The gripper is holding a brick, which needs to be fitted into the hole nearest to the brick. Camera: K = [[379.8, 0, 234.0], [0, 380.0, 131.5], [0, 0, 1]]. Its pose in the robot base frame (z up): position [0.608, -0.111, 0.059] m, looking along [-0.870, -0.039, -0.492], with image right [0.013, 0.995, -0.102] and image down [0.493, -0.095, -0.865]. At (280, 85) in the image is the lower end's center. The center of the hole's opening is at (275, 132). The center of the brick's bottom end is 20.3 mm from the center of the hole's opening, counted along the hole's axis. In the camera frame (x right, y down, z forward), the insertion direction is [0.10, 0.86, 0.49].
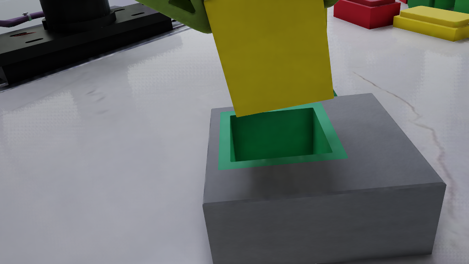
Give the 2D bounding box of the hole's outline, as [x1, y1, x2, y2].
[230, 107, 333, 162]

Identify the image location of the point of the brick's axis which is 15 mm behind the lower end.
(273, 46)

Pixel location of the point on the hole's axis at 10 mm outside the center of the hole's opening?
(274, 109)

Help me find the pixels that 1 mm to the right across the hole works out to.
2.6

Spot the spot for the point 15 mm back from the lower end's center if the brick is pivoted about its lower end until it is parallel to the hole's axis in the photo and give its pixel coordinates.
(278, 43)

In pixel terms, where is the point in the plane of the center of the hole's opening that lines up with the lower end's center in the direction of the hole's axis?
(282, 134)

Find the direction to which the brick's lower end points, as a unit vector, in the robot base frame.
[-0.08, 0.14, -0.99]

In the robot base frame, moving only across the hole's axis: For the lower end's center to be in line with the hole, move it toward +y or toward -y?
-y

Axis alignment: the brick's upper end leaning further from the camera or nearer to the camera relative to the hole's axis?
nearer

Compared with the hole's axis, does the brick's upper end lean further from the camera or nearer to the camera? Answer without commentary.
nearer

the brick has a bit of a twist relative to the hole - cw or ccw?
cw

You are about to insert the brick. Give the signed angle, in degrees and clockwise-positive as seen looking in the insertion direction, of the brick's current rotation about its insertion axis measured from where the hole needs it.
+3°

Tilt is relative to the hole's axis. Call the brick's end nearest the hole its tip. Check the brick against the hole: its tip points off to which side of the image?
Right

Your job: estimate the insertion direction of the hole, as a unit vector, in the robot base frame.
[0.00, 0.00, -1.00]

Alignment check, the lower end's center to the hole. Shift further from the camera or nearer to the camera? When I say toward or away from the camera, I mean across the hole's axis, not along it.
further

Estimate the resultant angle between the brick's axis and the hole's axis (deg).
9
